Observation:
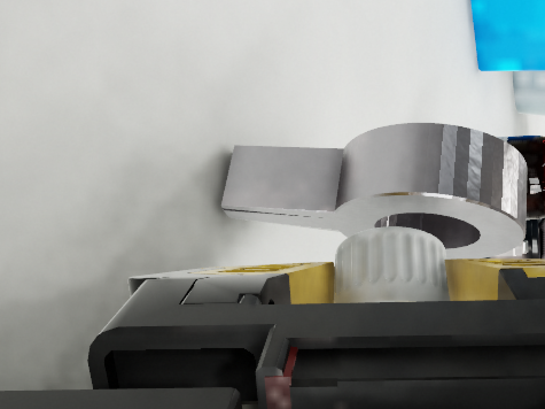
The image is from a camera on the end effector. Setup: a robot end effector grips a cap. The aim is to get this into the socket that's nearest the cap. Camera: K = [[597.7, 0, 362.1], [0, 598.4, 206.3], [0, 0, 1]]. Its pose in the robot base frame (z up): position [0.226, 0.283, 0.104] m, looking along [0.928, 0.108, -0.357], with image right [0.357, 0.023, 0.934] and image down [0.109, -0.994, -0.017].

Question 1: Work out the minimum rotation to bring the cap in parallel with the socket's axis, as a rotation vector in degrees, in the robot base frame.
[10, -3, 6]
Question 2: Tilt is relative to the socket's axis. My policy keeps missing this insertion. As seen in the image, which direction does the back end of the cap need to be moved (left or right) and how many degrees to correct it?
Left, 7.6 degrees
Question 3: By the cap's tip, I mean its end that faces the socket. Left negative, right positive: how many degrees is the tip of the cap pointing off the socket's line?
-7.6°
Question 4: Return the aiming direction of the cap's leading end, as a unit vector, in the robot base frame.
[0.37, 0.91, -0.17]
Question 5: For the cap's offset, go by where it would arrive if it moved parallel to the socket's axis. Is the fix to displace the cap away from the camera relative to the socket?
Yes
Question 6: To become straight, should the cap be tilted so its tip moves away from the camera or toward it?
It should be tilted so its tip moves toward the camera.
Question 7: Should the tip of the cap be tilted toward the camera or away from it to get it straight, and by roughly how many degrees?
Toward the camera, 8.8°
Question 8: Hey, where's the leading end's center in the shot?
[390, 250]
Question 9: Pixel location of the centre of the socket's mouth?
[426, 232]
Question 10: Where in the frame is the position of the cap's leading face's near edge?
[390, 223]
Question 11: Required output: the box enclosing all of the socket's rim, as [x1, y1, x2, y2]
[374, 212, 480, 248]
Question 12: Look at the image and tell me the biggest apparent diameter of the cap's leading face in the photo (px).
109
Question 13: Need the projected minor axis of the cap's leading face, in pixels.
48
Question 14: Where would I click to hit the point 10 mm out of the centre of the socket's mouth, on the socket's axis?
[423, 265]
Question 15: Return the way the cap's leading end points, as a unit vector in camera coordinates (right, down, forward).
[-0.01, -0.86, 0.50]
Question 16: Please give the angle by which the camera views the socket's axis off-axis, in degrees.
70.7
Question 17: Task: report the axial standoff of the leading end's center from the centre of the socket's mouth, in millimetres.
10
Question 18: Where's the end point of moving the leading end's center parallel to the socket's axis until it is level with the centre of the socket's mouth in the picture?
[394, 214]
